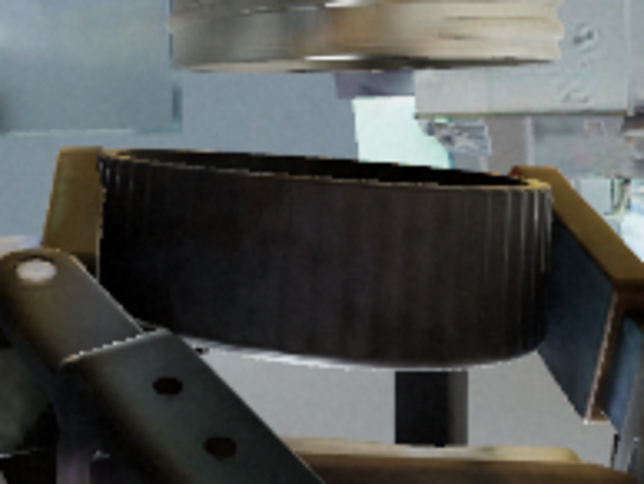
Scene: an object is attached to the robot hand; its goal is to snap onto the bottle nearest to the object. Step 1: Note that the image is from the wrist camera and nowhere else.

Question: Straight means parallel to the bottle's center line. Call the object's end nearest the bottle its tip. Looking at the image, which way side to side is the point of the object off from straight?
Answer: Right
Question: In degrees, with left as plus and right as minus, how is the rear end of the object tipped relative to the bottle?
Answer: +4.5°
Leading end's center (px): (316, 164)
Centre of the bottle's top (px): (358, 66)
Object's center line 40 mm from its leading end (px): (301, 427)
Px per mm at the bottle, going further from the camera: 0.3
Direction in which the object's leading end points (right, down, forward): [0.07, -1.00, 0.05]
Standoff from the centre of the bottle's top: 15.1 mm
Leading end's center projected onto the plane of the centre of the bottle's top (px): (314, 67)
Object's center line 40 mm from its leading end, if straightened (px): (322, 428)
